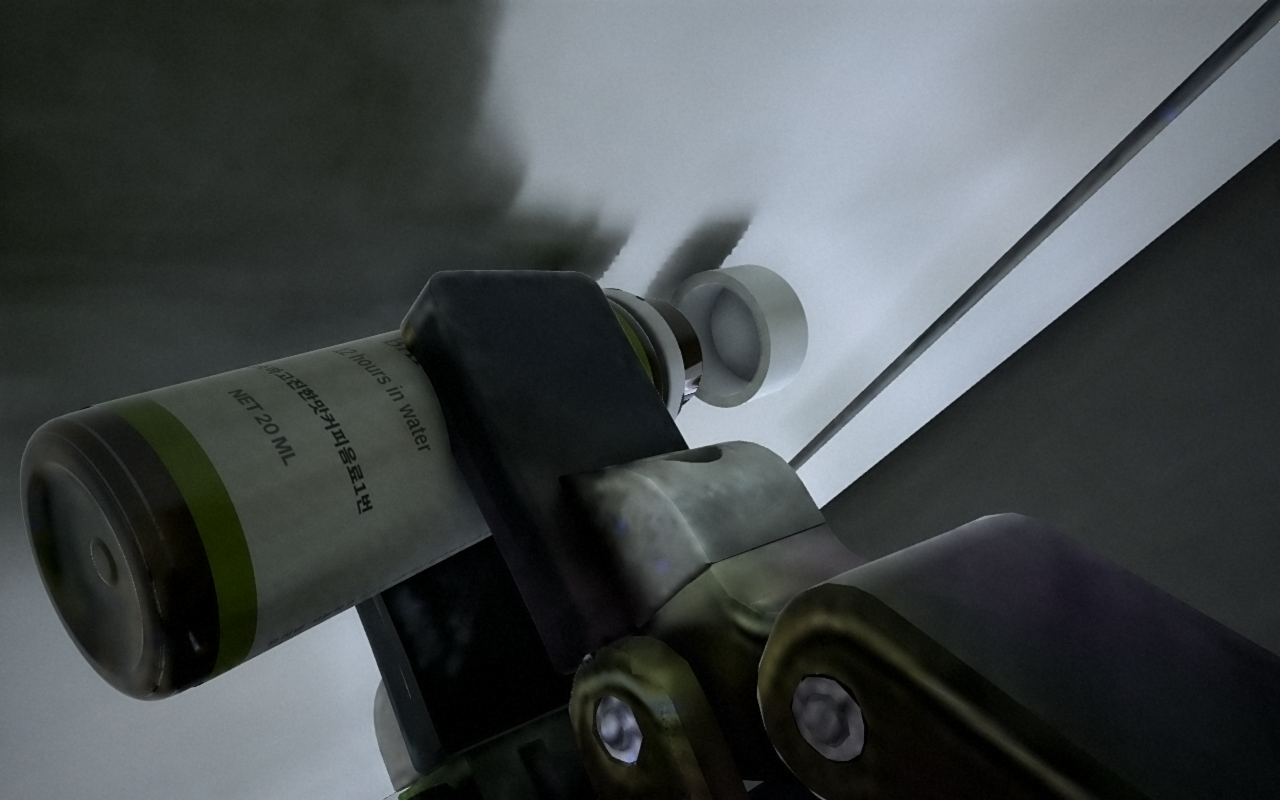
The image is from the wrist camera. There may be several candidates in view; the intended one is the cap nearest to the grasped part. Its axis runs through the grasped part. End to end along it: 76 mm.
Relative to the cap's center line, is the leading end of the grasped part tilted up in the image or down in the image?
Up

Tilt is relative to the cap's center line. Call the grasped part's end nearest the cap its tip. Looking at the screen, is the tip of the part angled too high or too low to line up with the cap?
Too high

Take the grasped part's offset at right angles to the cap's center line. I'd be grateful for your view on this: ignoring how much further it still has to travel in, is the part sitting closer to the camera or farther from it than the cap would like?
closer

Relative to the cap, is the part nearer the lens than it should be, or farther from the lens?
Nearer

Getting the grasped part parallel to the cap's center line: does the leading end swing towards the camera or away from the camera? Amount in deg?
8 degrees towards

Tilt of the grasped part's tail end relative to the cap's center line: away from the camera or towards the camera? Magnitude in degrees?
8 degrees towards

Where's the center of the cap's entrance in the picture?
(715, 340)

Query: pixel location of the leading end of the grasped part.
(655, 354)

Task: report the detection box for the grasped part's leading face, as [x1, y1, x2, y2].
[609, 297, 704, 410]

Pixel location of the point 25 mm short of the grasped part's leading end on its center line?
(534, 400)

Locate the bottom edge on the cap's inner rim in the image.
(729, 395)

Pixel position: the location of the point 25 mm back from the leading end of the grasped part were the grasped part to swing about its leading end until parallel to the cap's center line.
(512, 393)

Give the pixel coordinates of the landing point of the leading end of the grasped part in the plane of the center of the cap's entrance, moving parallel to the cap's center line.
(729, 334)
